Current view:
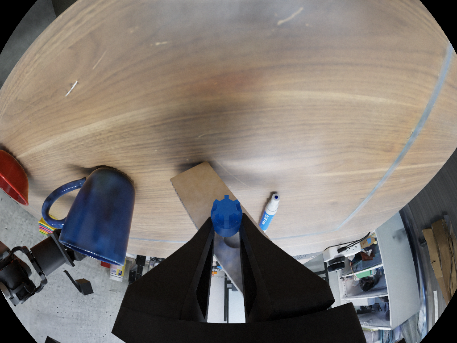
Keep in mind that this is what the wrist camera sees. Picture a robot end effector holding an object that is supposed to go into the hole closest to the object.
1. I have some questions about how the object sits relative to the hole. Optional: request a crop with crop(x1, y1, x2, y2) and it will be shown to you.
crop(160, 170, 260, 270)
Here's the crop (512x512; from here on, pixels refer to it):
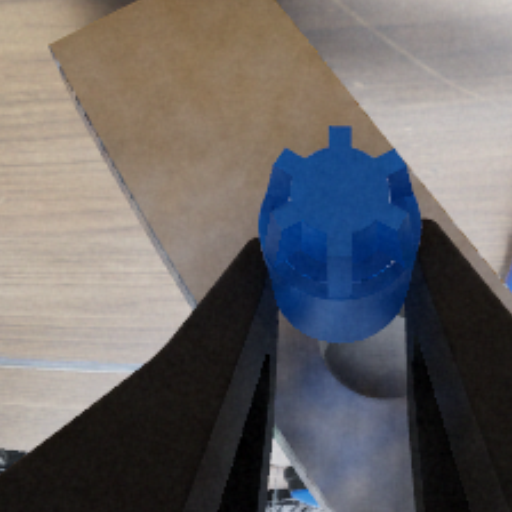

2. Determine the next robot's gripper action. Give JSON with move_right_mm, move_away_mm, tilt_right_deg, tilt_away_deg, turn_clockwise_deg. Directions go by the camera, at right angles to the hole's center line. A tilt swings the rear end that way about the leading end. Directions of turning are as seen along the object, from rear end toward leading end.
{"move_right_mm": 6.3, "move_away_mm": -1.4, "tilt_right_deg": -1, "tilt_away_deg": 3, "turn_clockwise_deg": 0}

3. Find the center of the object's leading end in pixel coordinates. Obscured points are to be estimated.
(340, 278)

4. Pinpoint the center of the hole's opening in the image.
(384, 336)

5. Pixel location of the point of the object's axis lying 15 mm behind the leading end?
(339, 237)

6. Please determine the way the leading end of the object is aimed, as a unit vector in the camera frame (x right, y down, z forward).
[-0.01, 0.59, 0.81]

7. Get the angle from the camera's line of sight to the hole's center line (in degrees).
18

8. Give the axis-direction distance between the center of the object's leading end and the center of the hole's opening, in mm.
19.8

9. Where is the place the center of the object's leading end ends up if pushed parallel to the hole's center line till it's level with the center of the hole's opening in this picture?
(342, 326)
